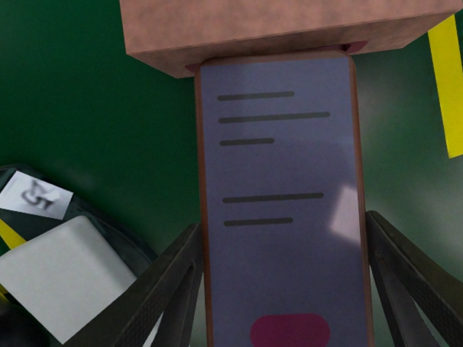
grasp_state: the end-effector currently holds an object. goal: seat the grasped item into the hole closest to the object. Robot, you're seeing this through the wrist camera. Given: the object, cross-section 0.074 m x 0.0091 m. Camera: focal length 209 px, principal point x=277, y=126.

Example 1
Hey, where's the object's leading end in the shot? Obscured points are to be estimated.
x=273, y=54

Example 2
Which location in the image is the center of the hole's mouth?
x=276, y=58

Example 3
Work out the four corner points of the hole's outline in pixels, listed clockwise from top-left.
x=198, y=64, x=353, y=43, x=344, y=52, x=208, y=71

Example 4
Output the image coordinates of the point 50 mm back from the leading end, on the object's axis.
x=279, y=161

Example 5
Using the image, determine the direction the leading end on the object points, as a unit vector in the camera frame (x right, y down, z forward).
[-0.06, -1.00, 0.03]

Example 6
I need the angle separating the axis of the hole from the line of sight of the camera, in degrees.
71°

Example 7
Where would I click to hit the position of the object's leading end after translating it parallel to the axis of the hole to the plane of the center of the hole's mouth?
x=272, y=48

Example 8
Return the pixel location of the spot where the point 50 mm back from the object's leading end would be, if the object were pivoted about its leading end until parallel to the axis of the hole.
x=287, y=160

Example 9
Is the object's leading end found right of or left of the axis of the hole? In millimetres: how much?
Left, 1.1 mm

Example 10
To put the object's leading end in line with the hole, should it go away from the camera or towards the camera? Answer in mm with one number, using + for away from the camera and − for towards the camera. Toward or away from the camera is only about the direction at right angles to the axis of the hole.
14.1

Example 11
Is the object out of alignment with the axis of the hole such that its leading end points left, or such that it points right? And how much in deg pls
Right, 4°

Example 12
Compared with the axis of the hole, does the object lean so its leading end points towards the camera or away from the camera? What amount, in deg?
Away, 1°

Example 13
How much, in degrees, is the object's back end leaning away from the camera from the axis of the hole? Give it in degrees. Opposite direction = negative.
-1
